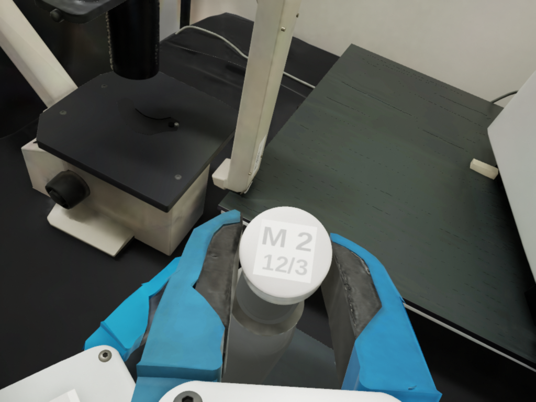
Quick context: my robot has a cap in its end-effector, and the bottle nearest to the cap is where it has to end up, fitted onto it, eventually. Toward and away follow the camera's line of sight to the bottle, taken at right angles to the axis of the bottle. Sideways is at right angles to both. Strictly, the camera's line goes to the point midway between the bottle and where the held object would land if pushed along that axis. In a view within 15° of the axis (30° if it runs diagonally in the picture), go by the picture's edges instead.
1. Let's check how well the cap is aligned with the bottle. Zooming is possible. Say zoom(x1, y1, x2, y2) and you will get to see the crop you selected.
zoom(230, 190, 370, 330)
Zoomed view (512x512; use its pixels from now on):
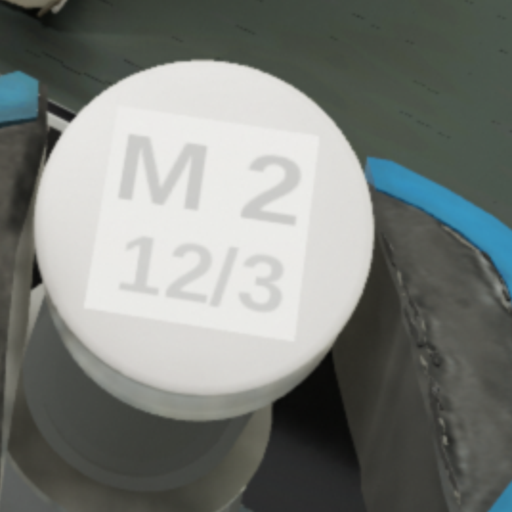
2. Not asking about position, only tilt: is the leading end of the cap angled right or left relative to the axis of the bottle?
right
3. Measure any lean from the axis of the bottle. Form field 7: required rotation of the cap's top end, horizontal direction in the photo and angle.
Right, 3°
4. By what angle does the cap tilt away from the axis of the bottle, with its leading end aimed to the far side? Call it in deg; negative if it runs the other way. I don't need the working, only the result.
26
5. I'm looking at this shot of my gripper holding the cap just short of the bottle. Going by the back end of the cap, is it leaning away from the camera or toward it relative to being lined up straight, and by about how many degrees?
Toward the camera, 26°
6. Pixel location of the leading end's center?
x=197, y=260
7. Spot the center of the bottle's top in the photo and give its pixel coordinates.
x=173, y=300
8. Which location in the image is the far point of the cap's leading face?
x=257, y=124
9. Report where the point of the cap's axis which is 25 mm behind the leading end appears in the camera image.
x=203, y=223
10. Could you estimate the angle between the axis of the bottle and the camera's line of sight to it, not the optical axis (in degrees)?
33°
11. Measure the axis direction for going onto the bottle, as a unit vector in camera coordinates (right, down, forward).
[-0.22, 0.64, 0.74]
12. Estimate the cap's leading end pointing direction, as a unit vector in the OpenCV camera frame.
[0.01, 0.32, 0.95]
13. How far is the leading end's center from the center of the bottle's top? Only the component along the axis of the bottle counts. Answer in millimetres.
11.2 mm
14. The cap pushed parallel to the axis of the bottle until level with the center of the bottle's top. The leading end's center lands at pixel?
x=177, y=302
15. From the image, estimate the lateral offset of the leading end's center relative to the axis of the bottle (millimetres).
0.6 mm
